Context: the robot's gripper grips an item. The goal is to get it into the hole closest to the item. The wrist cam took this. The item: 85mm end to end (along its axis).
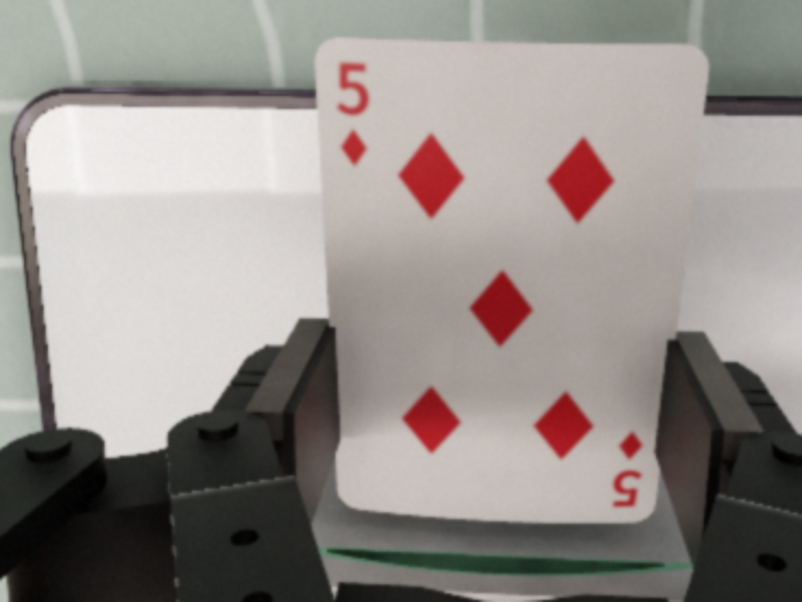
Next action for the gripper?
Tilt the item's rear end 8.8° away from the camera, pivoting on its leading end. Shift the item 6.4 mm towards the camera. Then push it straight in.

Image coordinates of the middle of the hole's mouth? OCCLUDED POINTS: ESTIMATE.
x=493, y=564

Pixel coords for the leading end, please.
x=494, y=517

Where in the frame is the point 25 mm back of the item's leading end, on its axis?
x=498, y=399

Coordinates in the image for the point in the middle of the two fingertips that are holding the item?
x=497, y=386

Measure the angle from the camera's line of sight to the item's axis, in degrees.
47.1

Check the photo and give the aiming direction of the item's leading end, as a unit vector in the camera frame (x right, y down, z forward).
[-0.01, 0.92, 0.39]

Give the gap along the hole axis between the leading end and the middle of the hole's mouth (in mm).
4.9

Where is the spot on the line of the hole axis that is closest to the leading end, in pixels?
x=494, y=539

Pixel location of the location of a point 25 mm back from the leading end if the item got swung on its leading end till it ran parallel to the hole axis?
x=497, y=387

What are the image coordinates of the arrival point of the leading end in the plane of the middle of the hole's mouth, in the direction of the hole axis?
x=493, y=541
